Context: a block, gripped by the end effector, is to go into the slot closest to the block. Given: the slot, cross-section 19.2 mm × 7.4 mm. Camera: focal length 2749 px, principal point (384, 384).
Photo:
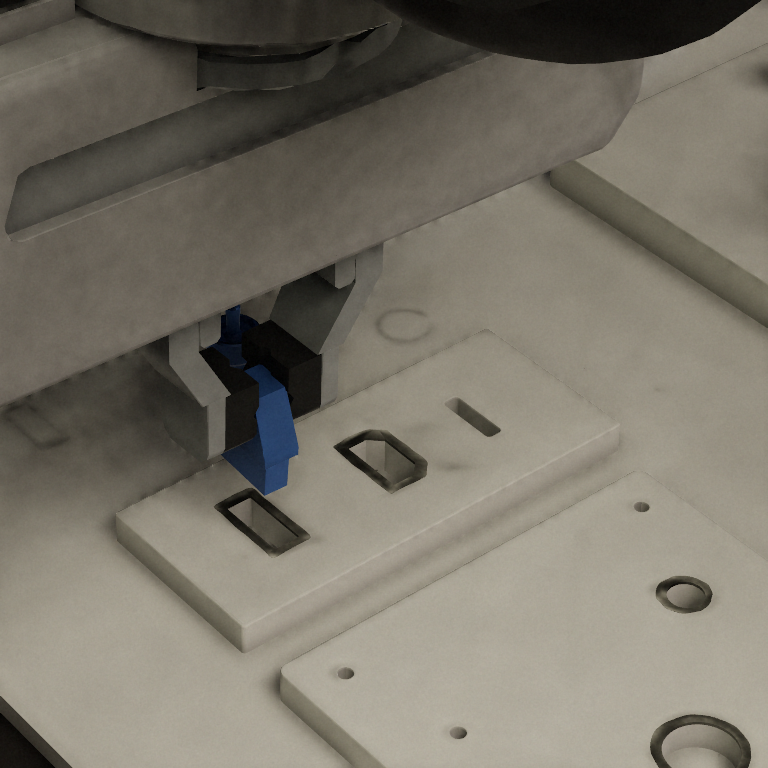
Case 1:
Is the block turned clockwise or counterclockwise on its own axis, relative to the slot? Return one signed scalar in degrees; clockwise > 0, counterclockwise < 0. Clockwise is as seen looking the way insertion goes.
1
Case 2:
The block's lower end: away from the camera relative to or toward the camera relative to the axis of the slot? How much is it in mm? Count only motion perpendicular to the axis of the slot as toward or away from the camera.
0.4 mm away
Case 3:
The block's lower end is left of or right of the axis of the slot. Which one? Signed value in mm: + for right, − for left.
-2.1
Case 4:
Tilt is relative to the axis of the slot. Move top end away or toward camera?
away
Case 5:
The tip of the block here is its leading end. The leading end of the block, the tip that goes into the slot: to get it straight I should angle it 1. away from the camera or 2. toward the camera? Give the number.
2
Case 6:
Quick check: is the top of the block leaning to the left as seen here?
No.
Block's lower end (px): (252, 468)
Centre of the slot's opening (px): (262, 522)
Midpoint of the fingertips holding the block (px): (250, 424)
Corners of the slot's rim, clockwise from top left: (225, 507), (250, 494), (300, 536), (274, 549)
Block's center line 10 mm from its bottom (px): (254, 436)
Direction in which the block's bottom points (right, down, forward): [-0.07, 0.77, 0.64]
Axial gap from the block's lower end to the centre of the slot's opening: 16.1 mm
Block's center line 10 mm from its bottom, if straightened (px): (251, 435)
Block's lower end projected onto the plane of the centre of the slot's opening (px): (253, 521)
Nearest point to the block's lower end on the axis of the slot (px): (261, 469)
